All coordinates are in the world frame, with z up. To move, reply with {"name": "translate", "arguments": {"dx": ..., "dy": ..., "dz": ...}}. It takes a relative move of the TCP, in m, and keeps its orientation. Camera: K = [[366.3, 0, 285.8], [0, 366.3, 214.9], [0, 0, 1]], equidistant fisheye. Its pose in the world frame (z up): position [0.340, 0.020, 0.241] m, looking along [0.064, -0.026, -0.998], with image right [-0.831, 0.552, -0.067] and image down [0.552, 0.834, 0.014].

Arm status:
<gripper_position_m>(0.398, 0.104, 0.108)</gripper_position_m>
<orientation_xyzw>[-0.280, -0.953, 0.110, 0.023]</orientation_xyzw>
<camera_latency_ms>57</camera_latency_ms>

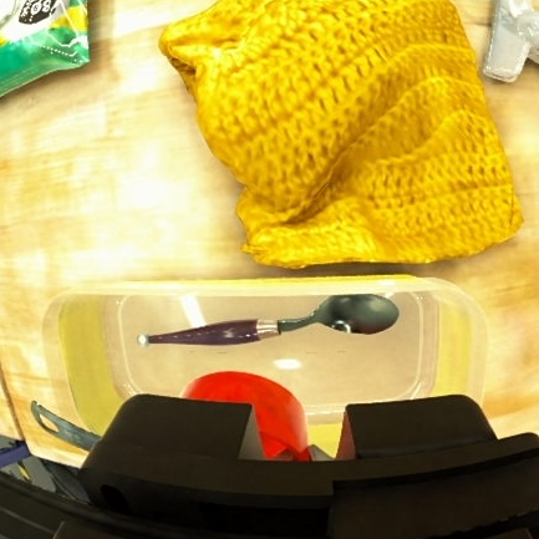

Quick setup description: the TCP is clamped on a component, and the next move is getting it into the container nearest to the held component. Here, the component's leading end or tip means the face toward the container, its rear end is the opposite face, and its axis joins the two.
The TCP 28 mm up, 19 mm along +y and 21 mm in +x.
{"name": "translate", "arguments": {"dx": 0.021, "dy": 0.019, "dz": 0.028}}
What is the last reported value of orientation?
[-0.280, -0.953, 0.110, 0.023]
